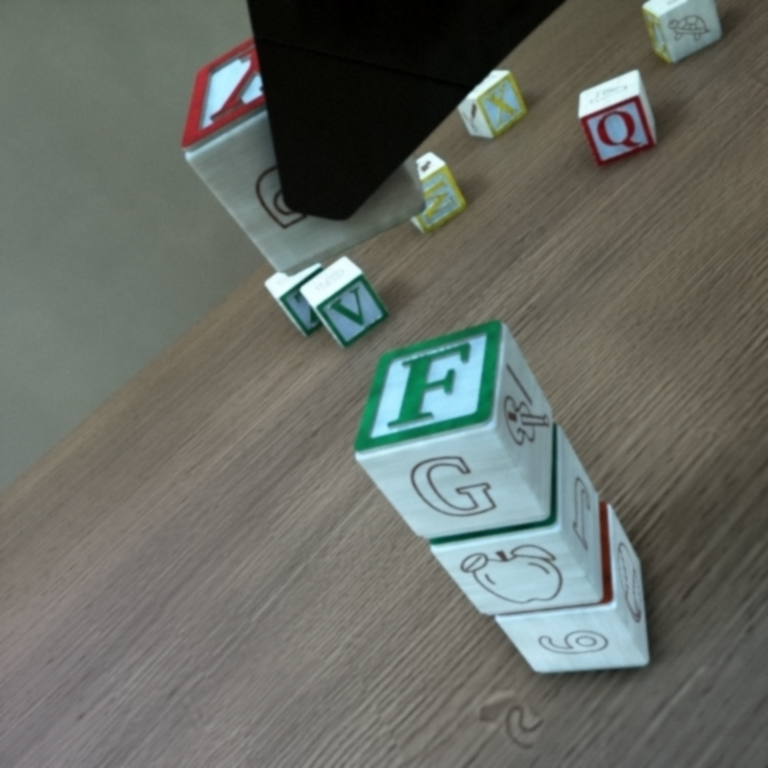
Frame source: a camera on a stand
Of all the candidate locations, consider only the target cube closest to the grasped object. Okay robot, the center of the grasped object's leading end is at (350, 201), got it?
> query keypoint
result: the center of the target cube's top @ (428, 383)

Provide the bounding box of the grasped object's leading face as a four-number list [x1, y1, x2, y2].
[284, 128, 428, 280]
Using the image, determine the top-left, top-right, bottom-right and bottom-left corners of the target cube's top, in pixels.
(380, 354), (501, 317), (489, 420), (351, 452)
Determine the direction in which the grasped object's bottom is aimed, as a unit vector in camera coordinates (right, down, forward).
[0.46, 0.58, 0.67]
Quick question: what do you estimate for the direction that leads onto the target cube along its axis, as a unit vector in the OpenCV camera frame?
[0.48, 0.69, 0.54]
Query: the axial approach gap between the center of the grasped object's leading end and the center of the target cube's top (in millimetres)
34.1 mm
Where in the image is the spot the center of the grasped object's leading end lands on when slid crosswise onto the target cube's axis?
(339, 246)
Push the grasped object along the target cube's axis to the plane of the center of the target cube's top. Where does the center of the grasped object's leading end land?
(430, 331)
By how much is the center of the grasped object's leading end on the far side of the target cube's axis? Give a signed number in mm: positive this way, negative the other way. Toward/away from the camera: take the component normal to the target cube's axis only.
16.1
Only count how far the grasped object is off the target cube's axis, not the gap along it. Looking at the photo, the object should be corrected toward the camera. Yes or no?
Yes
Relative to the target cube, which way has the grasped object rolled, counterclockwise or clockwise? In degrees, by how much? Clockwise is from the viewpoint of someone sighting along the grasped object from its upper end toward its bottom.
counterclockwise, 12.5°
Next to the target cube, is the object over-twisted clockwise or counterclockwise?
counterclockwise
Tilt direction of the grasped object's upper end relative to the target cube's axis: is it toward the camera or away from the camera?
toward
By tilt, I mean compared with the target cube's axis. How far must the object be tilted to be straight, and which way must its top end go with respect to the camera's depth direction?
9.6 degrees, top end away from the camera
